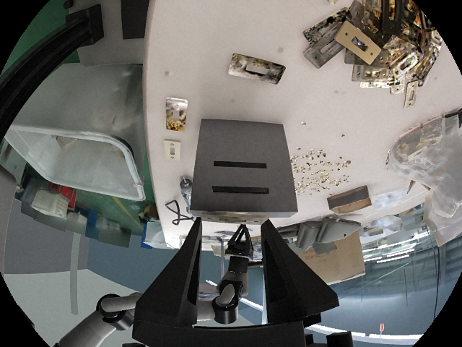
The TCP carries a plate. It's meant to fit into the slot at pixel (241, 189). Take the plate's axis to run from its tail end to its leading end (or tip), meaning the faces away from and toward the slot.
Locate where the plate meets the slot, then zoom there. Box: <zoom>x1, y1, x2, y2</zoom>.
<zoom>130, 120, 290, 280</zoom>
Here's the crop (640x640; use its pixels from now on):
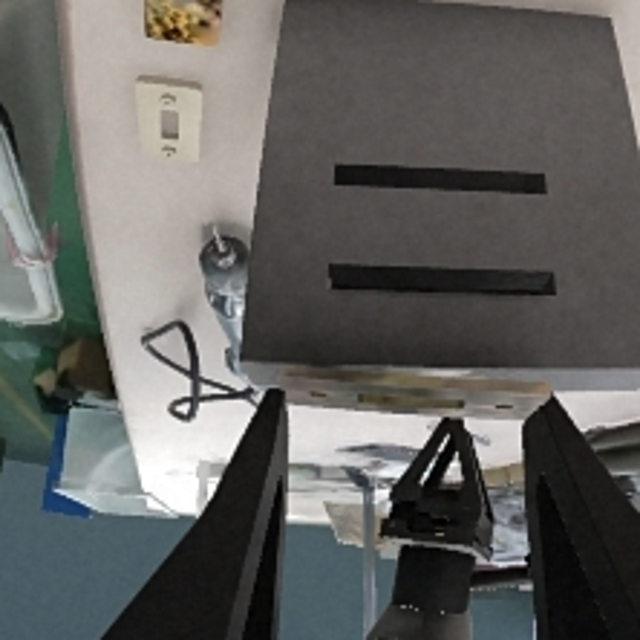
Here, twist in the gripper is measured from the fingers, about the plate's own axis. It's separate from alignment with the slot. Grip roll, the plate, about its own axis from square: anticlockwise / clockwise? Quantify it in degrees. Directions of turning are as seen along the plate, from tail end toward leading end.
4° clockwise
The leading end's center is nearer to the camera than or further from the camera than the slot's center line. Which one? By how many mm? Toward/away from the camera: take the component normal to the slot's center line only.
30.7 mm nearer
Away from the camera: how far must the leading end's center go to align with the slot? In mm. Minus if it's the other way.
30.7
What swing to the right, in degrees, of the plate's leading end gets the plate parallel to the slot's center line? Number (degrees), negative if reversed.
-2
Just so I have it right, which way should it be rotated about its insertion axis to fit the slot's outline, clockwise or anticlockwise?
Anticlockwise
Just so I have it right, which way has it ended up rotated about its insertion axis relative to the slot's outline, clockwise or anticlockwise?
Clockwise
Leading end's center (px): (408, 409)
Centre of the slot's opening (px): (443, 280)
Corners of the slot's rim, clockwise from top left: (328, 263), (554, 271), (556, 295), (327, 288)
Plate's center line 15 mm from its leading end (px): (413, 389)
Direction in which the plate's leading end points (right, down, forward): [-0.05, 0.49, 0.87]
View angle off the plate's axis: 14°
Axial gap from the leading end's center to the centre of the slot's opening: 7.2 mm
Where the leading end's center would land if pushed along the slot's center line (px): (405, 416)
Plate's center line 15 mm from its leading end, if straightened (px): (414, 393)
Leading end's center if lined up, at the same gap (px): (447, 267)
